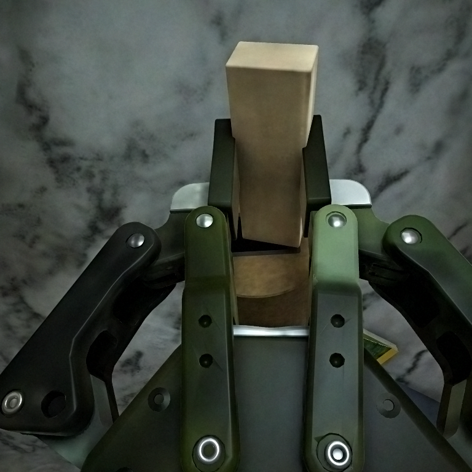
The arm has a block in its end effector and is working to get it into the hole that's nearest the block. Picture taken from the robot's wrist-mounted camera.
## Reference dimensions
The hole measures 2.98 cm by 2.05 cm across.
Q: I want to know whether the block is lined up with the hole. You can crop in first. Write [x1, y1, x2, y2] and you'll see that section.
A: [150, 70, 420, 340]
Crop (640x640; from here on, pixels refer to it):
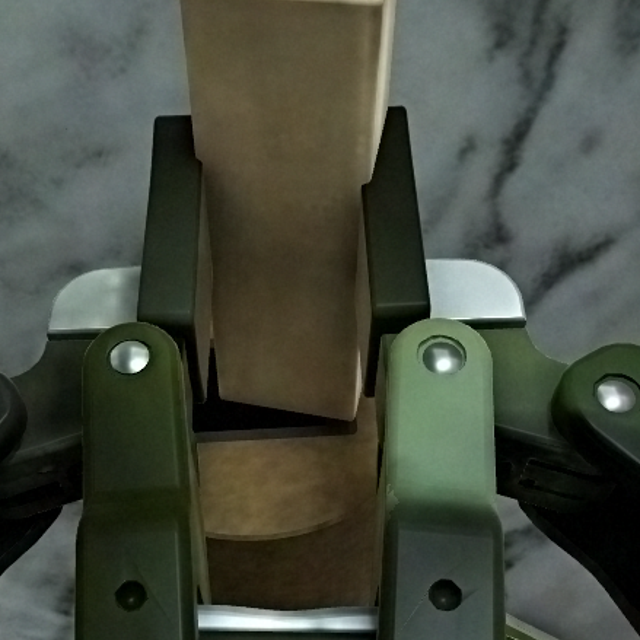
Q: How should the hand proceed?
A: Roll the block 16° anticlockwise, as seen from its back end. Move the block 7.9 mm to the left. Then push it straight in.
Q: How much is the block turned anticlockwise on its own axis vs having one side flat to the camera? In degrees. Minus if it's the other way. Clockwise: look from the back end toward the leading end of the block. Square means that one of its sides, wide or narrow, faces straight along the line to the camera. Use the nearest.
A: -13
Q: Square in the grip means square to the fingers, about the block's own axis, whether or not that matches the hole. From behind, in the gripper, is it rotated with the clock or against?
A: with
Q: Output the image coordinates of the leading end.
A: (294, 380)
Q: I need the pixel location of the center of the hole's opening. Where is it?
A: (251, 385)
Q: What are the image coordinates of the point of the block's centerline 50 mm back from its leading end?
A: (292, 149)
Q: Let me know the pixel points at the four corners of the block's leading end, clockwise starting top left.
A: (239, 341), (368, 360), (354, 423), (218, 400)
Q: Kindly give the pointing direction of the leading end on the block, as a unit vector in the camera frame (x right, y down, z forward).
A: [0.08, 0.64, 0.76]
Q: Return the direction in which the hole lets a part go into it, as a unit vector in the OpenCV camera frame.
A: [0.08, 0.65, 0.76]
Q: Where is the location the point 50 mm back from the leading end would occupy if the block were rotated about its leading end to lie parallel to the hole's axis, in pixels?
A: (290, 149)
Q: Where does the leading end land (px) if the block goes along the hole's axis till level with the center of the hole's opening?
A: (294, 391)
